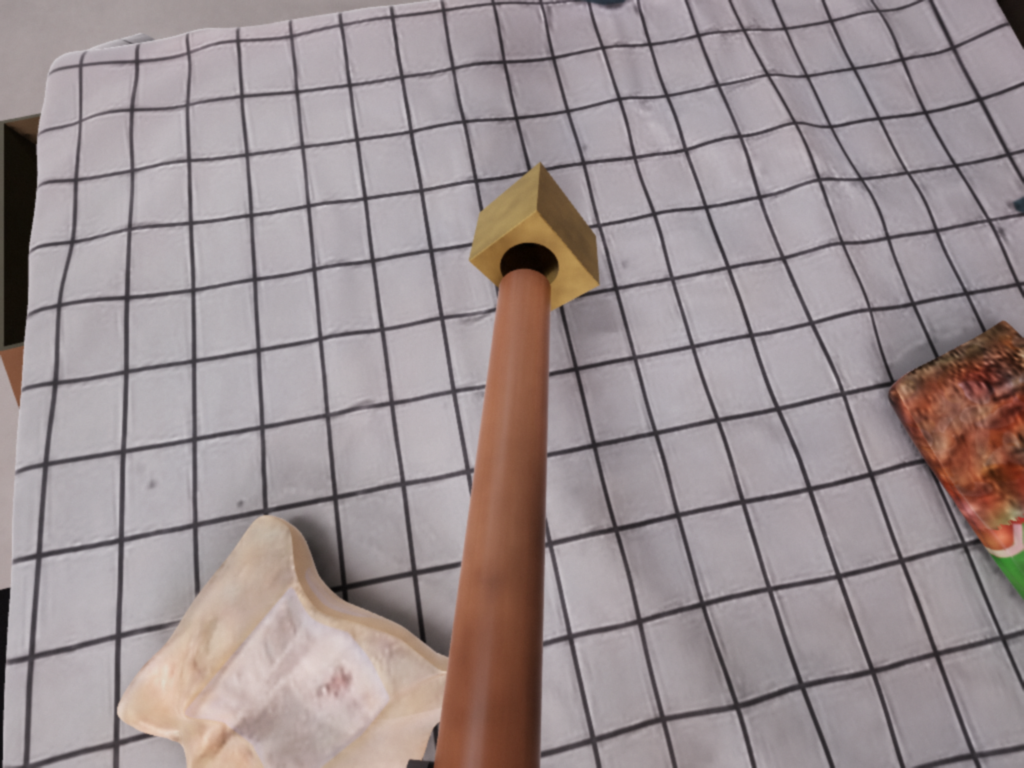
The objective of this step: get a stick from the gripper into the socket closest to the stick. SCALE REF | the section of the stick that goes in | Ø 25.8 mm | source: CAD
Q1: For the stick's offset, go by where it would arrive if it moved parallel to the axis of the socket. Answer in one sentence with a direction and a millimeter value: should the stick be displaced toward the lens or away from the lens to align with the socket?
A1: It should be displaced 10 mm toward the lens.
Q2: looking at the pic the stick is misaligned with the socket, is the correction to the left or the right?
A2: to the right
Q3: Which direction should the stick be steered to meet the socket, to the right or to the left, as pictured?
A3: It should be steered to the right.
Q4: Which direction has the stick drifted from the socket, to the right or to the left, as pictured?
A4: It has drifted to the left.
